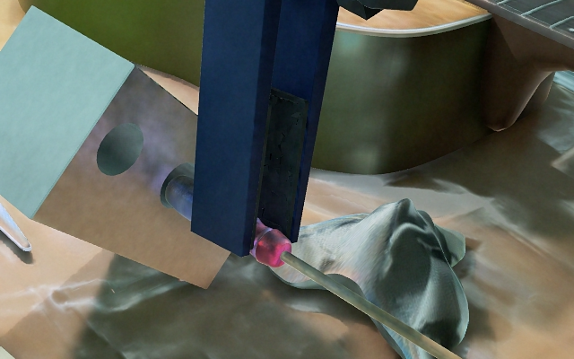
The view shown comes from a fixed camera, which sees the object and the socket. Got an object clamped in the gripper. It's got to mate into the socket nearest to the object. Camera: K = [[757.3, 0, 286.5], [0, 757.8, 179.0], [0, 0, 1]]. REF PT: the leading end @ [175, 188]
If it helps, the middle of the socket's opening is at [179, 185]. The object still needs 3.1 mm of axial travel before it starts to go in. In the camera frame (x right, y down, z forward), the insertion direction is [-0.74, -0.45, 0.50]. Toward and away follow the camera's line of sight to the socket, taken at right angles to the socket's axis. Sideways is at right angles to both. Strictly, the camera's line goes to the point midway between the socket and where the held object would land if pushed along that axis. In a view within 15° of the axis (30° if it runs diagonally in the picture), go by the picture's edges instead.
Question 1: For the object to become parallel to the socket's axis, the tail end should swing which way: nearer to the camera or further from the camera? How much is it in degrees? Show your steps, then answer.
Leading end at [175, 188]
50 mm back along its center line: [268, 246]
If it were straight, that would be at [271, 253]
The difference has a component of 6.1 px nearer to the camera
At about 1.35 px/mm, that's 6.1 / 1.35 = 4.5 mm
Its tail end leans asin(4.5 / 50) = 5° that way, so its leading end points further from the camera
Answer: 5° further
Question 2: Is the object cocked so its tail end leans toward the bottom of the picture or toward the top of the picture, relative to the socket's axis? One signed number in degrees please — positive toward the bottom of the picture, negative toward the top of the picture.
-2
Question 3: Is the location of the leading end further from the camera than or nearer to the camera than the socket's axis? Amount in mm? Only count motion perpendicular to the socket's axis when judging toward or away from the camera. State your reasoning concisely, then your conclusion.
Leading end at [175, 188], socket at [179, 185]
Gap along the axis ≈ 3.1 mm
Pushed straight in, it lands at [170, 184]
Its miss has a component of 8.5 px nearer to the camera
Scale that way ≈ 1.55 px/mm
Offset = 8.5 / 1.55 = 5.5 mm
Answer: 5.5 mm nearer
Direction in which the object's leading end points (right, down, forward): [-0.72, -0.39, 0.57]
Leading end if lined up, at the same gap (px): [185, 189]
